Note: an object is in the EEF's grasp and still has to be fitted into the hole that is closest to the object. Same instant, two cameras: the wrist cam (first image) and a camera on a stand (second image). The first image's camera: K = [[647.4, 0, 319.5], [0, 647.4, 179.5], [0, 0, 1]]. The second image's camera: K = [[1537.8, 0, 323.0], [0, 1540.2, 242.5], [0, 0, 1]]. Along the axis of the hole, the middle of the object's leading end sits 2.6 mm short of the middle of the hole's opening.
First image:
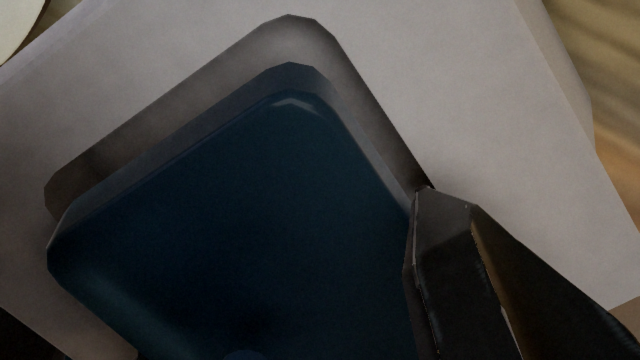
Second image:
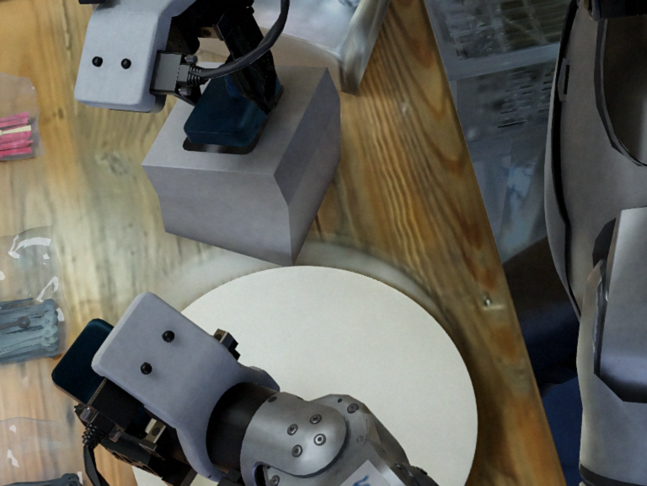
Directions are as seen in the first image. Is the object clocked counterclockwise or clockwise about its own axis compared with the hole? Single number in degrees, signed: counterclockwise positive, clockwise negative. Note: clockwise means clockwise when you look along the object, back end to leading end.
-0.9

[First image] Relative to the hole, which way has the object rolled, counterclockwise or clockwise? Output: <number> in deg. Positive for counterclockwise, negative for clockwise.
-0.9

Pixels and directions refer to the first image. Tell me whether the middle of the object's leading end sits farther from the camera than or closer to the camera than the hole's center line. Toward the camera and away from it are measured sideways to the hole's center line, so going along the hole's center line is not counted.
farther

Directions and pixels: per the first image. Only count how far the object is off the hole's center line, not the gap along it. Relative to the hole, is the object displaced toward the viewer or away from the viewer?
Away from the viewer

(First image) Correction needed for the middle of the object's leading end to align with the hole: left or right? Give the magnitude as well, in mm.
0 mm

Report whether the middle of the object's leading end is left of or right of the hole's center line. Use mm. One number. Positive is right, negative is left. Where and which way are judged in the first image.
0

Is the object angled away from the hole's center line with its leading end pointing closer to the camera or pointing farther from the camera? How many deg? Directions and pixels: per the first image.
1.5 degrees farther

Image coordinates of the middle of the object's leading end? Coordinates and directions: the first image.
[291, 271]

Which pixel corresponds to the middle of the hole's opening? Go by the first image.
[292, 249]

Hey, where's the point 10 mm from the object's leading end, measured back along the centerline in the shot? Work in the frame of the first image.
[292, 314]

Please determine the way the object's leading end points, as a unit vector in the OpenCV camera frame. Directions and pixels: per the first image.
[-0.05, -0.51, 0.86]

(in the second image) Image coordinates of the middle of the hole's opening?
[234, 114]

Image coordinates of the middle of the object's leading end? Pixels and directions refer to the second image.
[236, 109]

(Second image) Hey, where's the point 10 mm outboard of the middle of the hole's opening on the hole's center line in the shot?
[229, 103]

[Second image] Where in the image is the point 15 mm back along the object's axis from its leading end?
[227, 93]

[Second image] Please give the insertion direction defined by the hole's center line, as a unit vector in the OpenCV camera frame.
[0.29, 0.64, 0.71]

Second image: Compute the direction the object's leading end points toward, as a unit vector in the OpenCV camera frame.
[0.32, 0.63, 0.71]

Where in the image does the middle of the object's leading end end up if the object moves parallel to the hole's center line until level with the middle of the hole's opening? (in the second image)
[238, 112]

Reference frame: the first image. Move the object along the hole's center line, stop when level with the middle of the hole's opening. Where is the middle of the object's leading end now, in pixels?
[291, 260]
